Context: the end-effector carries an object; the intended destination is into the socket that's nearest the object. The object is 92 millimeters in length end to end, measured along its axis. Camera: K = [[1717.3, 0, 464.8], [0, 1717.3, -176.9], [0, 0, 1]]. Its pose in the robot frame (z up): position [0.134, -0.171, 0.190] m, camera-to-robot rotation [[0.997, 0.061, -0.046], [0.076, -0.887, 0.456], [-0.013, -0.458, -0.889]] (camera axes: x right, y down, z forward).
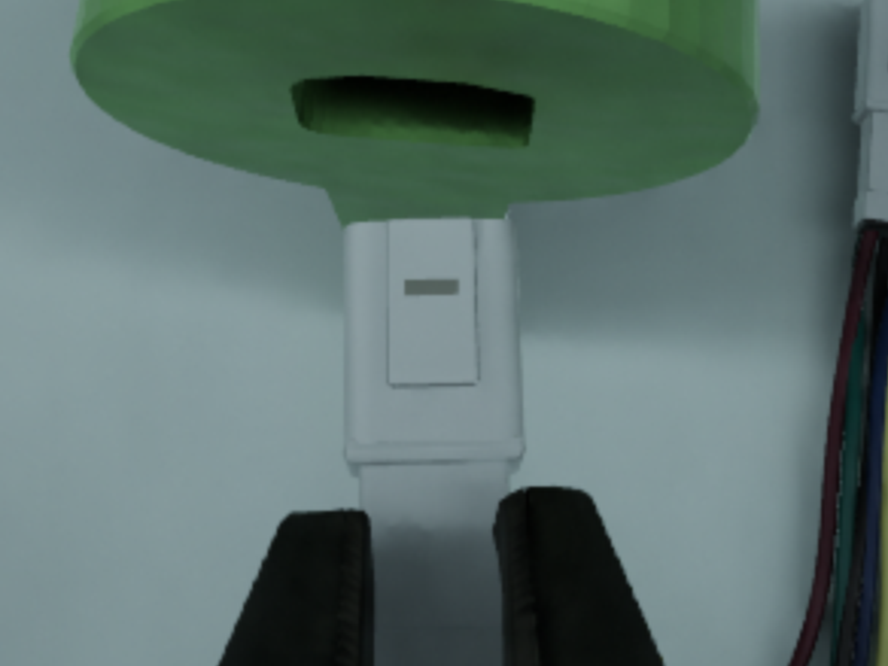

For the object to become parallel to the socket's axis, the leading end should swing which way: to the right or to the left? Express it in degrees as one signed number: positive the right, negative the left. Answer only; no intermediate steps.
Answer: 3.4
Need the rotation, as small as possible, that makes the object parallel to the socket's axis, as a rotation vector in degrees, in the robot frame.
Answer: [-1, 0, -3]
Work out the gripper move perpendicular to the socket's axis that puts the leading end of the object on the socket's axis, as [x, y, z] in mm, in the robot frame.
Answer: [-2.1, 0.0, -2.8]
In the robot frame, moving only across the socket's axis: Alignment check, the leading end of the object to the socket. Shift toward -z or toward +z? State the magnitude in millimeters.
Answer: -z, 2.8 mm
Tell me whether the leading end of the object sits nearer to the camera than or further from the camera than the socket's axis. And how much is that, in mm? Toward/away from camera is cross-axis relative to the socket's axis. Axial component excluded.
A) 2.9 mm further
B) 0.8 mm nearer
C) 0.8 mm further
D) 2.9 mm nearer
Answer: D
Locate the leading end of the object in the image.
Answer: (431, 229)
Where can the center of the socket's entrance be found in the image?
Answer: (412, 112)
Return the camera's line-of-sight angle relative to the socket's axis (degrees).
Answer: 72.5°
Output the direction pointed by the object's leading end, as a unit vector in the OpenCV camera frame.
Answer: [0.02, -0.89, 0.45]
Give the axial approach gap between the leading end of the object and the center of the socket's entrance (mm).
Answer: 8.5 mm
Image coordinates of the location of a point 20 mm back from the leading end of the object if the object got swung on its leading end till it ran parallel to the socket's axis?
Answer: (402, 570)
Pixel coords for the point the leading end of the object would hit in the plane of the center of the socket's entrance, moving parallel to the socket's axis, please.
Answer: (442, 101)
